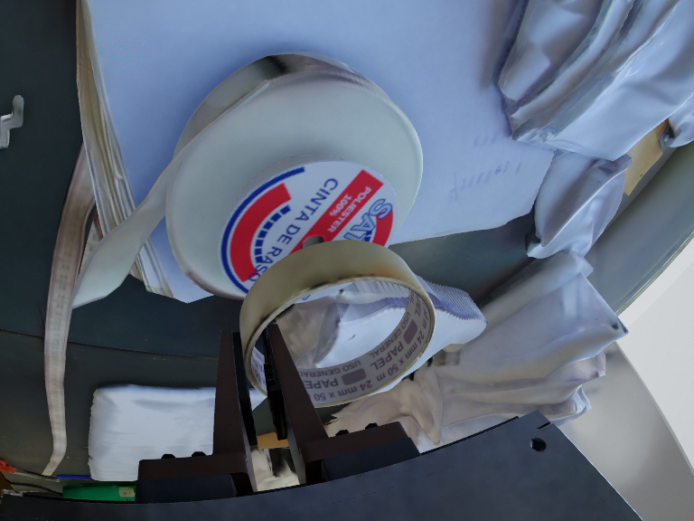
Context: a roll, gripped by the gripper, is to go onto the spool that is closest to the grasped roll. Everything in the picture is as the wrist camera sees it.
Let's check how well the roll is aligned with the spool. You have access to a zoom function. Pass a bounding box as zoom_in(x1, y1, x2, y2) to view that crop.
zoom_in(150, 80, 540, 470)
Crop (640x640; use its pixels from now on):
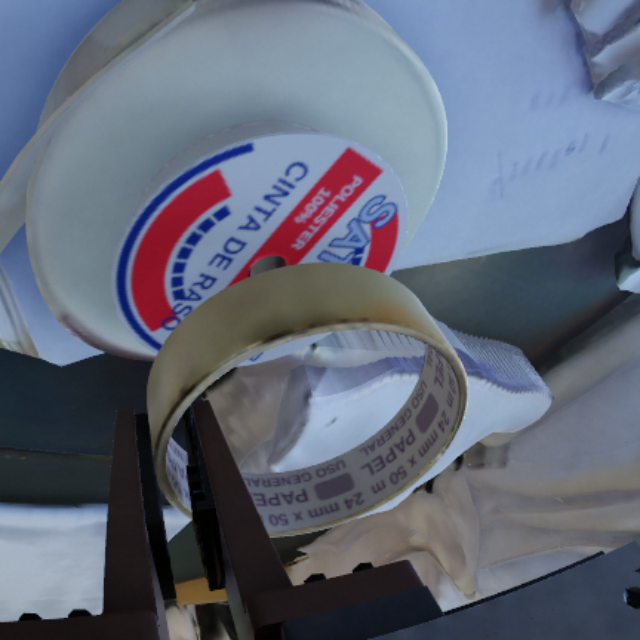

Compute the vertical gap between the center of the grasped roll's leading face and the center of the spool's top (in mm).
20.5

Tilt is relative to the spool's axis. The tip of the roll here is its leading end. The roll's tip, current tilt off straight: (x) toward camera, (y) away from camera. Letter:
y

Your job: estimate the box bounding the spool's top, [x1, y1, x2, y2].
[109, 132, 409, 370]

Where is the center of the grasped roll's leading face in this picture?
(296, 387)

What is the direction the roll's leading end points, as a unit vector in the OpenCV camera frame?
[-0.29, -0.58, 0.76]

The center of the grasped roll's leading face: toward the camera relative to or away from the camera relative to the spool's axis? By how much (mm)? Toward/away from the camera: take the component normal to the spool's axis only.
24.4 mm away

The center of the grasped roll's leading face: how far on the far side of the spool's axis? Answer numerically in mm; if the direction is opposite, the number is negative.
24.4

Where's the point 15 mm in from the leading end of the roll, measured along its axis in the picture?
(312, 429)

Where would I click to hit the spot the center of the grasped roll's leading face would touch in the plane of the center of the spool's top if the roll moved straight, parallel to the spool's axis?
(272, 330)

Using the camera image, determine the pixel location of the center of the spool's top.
(269, 270)

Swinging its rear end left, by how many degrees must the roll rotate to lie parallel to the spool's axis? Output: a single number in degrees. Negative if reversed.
-2.2

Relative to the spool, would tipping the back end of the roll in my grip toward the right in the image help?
Yes

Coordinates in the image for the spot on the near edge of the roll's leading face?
(246, 276)

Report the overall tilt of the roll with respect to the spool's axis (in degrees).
13.1
